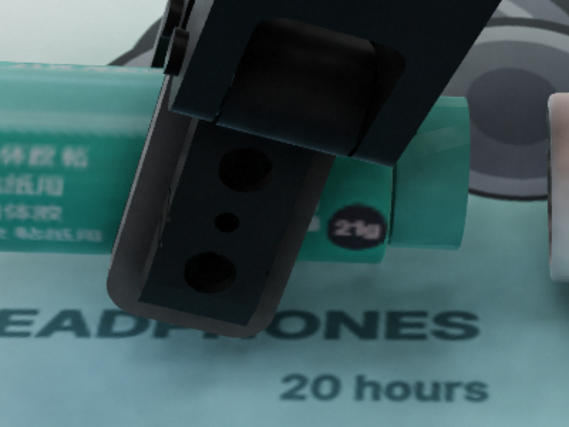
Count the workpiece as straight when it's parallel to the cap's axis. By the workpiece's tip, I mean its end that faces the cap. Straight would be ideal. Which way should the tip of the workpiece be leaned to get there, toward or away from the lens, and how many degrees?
Toward the lens, 8°

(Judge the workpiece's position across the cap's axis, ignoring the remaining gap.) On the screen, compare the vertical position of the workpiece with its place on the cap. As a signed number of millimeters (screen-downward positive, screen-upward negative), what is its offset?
-2.1 mm

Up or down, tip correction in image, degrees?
Up 3°

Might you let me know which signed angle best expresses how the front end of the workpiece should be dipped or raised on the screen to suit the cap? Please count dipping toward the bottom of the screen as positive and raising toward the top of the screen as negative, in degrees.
-3°
